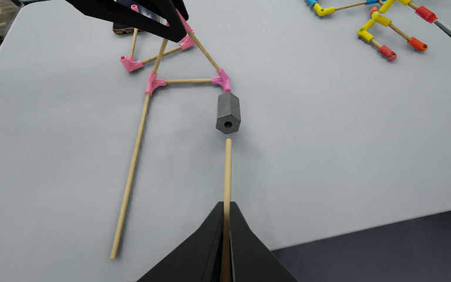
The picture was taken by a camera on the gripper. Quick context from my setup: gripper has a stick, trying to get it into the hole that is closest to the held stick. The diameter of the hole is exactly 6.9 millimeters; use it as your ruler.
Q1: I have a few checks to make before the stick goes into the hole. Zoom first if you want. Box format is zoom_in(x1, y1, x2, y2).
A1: zoom_in(170, 100, 270, 200)
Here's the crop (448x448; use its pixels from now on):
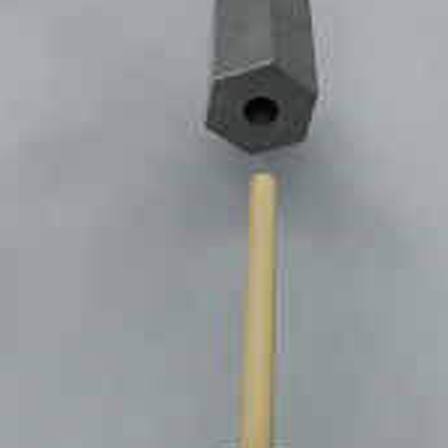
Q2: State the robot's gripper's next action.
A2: Shift the stick 3.1 mm towards the camera. Then slide it straight in.
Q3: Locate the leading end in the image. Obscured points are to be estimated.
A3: [263, 182]
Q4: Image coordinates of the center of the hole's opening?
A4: [260, 111]
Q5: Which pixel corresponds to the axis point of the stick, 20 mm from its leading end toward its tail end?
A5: [261, 265]
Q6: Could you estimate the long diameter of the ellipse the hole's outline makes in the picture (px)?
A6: 36
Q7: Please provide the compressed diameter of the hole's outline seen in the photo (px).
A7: 28
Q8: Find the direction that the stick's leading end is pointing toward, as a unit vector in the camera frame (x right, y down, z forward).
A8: [0.03, -0.68, 0.73]
